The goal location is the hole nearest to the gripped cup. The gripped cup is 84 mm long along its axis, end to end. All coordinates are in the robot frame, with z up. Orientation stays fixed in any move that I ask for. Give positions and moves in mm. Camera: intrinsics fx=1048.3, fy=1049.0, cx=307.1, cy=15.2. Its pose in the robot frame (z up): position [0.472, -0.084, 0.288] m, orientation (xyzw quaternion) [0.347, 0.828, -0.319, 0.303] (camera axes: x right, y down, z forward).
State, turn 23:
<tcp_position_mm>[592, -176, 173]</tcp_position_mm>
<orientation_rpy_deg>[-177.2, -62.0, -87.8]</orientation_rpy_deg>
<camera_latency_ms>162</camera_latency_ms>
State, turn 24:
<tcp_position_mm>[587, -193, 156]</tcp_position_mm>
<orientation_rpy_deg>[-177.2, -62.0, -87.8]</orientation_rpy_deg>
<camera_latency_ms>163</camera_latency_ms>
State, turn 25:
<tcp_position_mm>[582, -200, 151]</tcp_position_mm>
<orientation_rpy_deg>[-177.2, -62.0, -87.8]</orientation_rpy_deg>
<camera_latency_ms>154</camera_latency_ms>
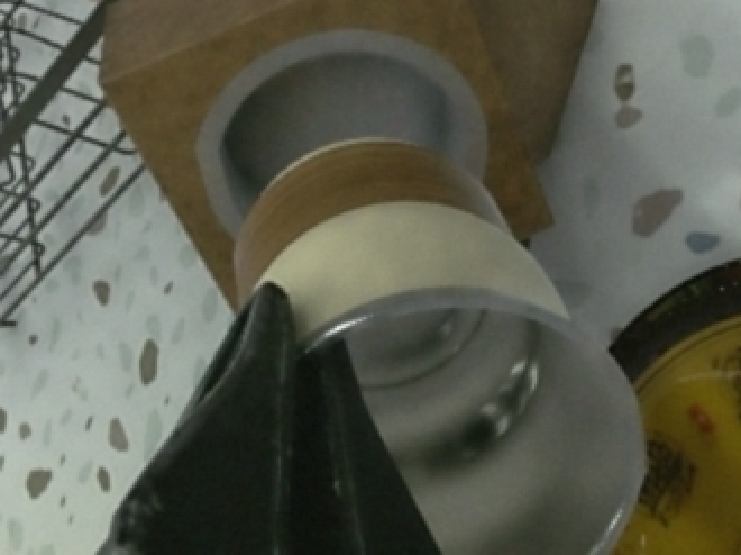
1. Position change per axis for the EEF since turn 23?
[-10, -24, -22]
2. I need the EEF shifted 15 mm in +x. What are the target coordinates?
[597, -200, 151]
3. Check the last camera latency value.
154 ms
